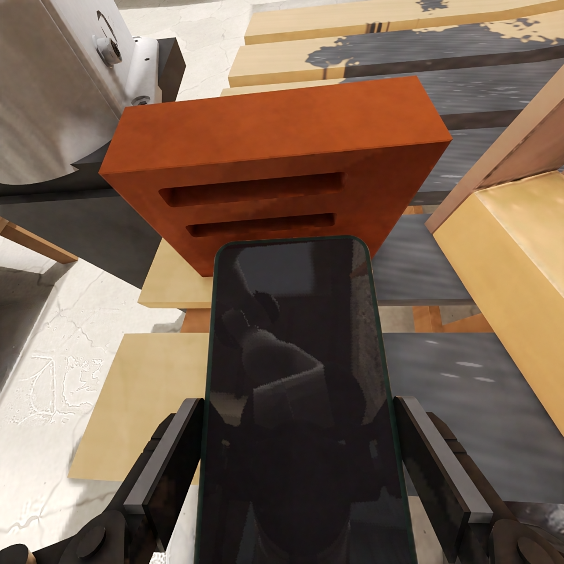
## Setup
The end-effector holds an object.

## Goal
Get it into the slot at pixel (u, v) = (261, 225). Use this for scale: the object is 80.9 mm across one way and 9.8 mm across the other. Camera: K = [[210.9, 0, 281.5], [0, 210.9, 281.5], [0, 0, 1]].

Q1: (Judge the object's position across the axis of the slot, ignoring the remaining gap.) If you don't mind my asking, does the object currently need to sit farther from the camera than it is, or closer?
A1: closer
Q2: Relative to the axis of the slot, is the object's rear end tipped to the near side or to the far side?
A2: far side
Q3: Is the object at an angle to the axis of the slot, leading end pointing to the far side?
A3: no
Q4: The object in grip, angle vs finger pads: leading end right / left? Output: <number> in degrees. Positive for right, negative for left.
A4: 0
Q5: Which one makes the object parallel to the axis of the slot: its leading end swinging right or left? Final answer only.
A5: left
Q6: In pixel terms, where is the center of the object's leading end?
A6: (290, 240)
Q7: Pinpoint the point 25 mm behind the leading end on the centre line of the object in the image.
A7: (291, 284)
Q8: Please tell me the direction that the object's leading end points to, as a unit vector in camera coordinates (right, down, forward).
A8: [-0.03, -0.96, 0.29]
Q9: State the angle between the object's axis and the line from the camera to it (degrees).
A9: 62
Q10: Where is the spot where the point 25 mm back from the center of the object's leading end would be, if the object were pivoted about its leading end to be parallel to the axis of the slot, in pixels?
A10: (293, 282)
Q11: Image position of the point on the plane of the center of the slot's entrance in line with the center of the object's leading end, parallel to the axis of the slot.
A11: (289, 227)
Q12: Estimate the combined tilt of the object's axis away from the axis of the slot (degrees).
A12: 7
